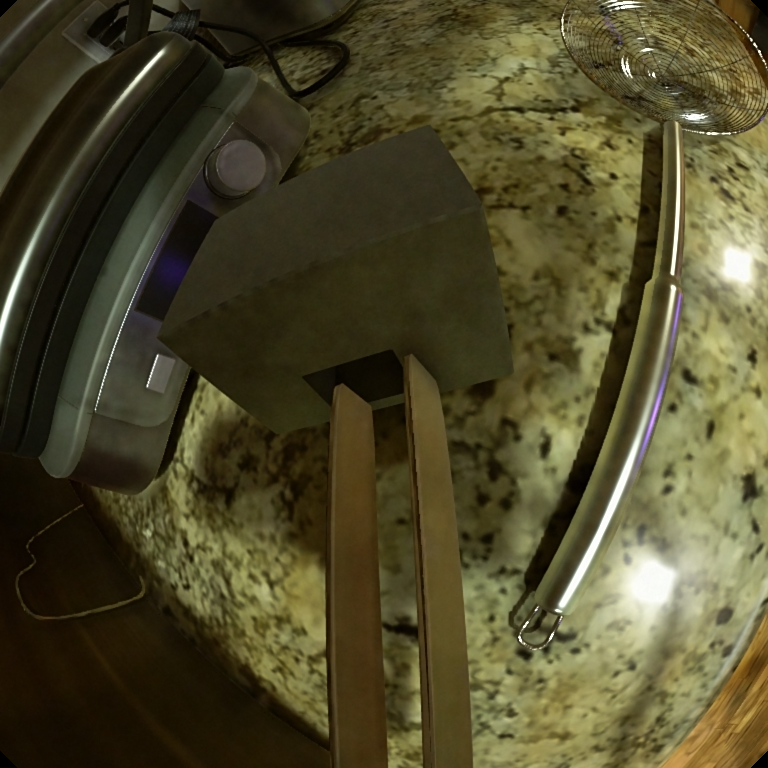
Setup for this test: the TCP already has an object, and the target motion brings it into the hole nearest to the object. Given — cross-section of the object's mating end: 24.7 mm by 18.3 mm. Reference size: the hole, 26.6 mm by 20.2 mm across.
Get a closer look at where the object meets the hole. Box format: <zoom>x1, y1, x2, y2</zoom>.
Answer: <zoom>200, 270, 620, 690</zoom>
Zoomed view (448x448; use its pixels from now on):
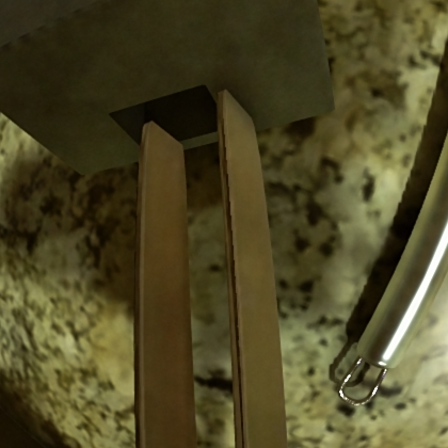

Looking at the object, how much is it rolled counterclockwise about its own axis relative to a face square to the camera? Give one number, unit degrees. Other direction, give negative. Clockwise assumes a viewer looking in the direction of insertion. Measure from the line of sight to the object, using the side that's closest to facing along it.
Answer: 30.6

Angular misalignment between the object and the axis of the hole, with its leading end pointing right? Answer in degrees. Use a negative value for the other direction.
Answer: 1.4

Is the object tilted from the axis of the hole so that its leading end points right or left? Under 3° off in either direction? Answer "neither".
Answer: neither

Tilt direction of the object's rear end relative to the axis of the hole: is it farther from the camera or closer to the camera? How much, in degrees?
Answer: closer, 1.0°

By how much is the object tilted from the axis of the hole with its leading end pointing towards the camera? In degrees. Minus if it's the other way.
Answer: -1.0

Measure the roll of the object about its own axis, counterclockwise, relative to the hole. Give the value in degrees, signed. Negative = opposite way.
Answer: 11.1

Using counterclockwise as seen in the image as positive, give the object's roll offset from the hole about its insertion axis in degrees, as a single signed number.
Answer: 11.1

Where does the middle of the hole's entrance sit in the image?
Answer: (170, 121)

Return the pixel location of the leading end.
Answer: (198, 121)

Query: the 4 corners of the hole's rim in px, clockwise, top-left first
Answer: (107, 113), (204, 84), (230, 127), (143, 150)

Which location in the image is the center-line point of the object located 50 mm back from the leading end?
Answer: (207, 318)

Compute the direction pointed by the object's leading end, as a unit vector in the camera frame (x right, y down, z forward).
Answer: [-0.03, -0.80, 0.59]

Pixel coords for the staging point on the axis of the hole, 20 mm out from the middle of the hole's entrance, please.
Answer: (172, 189)

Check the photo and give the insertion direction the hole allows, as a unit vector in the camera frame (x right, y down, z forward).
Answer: [-0.06, -0.81, 0.58]

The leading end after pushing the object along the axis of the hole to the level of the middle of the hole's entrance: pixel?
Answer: (198, 118)

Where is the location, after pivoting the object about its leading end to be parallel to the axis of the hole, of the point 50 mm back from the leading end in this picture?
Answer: (213, 318)

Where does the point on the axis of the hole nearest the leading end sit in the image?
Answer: (170, 123)
